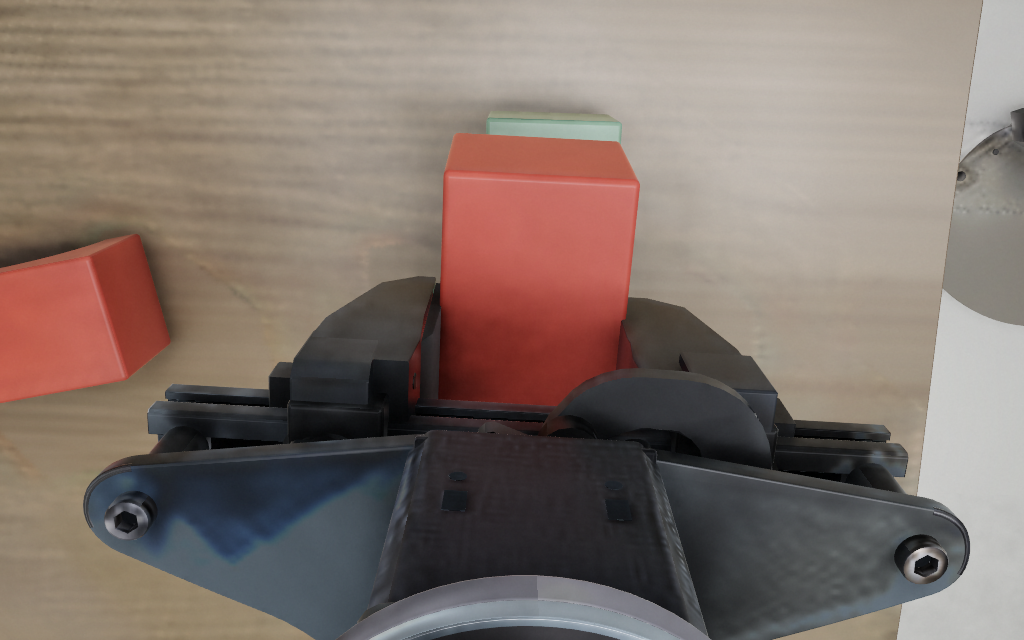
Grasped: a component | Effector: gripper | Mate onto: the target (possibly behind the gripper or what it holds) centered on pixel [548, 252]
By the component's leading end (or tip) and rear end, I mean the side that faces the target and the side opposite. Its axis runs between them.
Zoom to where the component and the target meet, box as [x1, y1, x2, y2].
[290, 0, 840, 550]
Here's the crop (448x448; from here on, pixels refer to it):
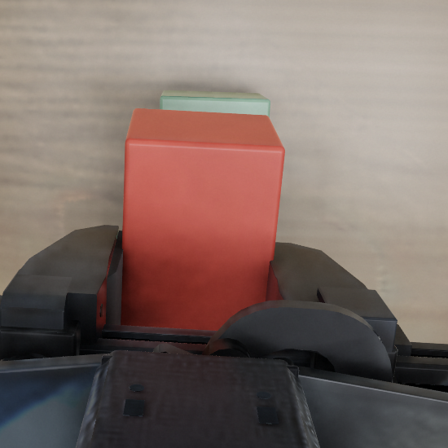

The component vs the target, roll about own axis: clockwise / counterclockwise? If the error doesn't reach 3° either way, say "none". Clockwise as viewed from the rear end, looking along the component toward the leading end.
none

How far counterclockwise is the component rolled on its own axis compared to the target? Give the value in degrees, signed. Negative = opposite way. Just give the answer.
-1.3

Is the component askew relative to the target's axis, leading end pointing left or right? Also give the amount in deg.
Left, 0.4°

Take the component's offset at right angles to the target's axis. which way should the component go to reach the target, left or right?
right

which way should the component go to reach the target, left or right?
right

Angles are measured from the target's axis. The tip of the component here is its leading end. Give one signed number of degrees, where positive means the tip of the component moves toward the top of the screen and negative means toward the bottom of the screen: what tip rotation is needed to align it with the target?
-7.2

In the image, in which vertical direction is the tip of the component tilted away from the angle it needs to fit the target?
Up

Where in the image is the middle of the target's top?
(210,205)

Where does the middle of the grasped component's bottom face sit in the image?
(193,238)

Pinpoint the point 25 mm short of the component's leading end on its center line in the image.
(195,281)

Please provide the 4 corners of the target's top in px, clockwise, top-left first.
(158,94), (272,98), (259,308), (153,305)

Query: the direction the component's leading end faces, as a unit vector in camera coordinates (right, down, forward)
[0.00, -0.38, 0.93]

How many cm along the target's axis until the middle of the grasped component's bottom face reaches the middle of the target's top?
Unclear when looking along the axis: probably 3.10 to 5.40 cm. A look from the side would help.

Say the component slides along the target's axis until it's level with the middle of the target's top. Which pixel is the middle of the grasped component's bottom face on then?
(191,206)
